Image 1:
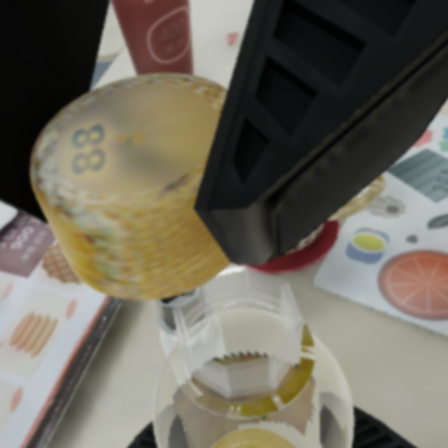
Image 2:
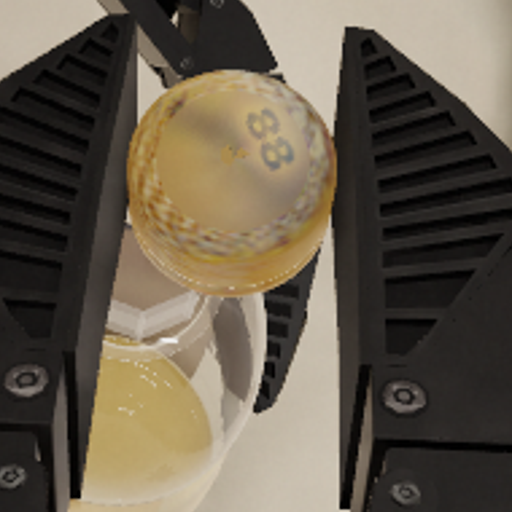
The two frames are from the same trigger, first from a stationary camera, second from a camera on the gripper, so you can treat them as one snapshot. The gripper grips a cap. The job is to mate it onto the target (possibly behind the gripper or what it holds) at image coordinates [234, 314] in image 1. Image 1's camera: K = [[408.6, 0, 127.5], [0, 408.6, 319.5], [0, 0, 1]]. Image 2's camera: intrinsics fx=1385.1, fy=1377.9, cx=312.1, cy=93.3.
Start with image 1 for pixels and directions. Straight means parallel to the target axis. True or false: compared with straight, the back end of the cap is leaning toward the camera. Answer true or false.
true
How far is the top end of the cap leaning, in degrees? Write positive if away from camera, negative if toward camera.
-2°
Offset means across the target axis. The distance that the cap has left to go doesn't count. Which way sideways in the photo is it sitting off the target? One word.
left
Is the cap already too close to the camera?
No
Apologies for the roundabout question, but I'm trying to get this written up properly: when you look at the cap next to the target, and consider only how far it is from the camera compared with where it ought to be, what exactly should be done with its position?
Move it closer to the camera
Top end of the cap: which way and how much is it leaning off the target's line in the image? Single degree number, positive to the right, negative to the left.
4°
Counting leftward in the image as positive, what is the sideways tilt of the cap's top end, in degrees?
-4°
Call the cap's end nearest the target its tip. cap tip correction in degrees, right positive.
4
